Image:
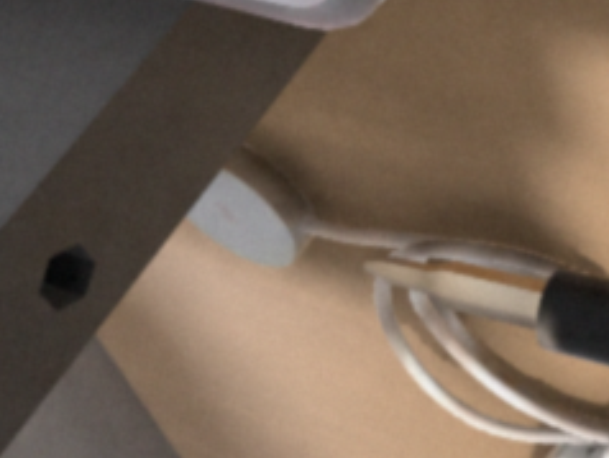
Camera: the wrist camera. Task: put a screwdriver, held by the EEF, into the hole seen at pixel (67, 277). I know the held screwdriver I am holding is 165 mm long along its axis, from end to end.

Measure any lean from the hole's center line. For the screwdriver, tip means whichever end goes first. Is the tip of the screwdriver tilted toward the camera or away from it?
toward

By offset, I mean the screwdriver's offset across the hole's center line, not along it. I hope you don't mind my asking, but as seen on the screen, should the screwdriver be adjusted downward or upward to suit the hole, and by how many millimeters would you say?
Downward, 9 mm

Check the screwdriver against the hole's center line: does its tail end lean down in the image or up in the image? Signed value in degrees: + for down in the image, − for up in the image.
-3

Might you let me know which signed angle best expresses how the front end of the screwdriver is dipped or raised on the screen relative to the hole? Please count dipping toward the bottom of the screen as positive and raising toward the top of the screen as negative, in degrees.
+3°
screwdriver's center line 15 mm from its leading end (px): [517, 300]
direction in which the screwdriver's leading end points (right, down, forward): [-0.92, -0.17, 0.36]
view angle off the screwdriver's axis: 60 degrees

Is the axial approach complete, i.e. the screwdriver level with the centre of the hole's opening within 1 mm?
no
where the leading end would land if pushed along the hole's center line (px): [100, 185]
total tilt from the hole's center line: 7 degrees
